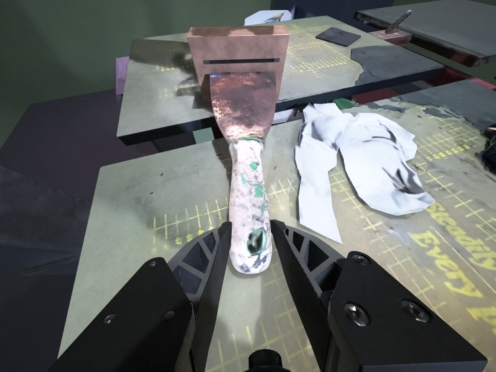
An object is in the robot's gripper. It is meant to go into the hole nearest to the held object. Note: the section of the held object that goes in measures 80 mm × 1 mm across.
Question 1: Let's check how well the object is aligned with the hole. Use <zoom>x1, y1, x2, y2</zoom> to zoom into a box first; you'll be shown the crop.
<zoom>90, 10, 390, 310</zoom>
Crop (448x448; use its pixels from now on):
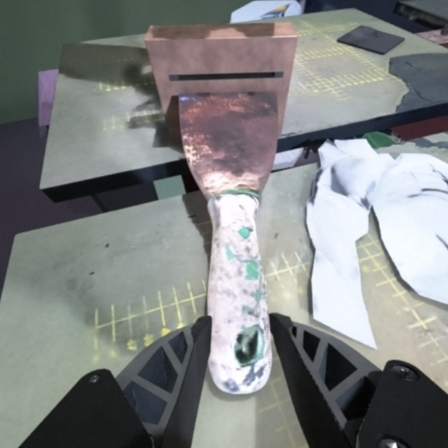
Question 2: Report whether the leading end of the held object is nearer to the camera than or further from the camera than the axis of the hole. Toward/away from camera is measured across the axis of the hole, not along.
Further
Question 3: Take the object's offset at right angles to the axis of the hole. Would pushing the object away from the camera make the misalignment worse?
Yes
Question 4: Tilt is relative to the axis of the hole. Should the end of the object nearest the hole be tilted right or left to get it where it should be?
left
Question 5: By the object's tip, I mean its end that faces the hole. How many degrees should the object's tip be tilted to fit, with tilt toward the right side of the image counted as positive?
-2°
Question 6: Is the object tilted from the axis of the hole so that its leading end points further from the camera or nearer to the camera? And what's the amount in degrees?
11° nearer
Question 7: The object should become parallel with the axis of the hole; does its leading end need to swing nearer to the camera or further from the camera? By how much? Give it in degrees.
11° further
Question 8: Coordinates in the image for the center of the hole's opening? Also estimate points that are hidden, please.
(226, 76)
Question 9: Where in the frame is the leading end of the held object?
(228, 92)
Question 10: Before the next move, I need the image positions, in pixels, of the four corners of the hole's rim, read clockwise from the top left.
(177, 75), (275, 72), (274, 77), (178, 80)
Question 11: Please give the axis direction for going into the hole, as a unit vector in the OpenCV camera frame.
[-0.06, -0.86, 0.50]
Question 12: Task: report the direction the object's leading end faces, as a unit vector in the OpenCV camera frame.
[-0.05, -0.94, 0.33]
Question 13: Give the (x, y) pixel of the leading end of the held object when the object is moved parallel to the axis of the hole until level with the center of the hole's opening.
(227, 81)
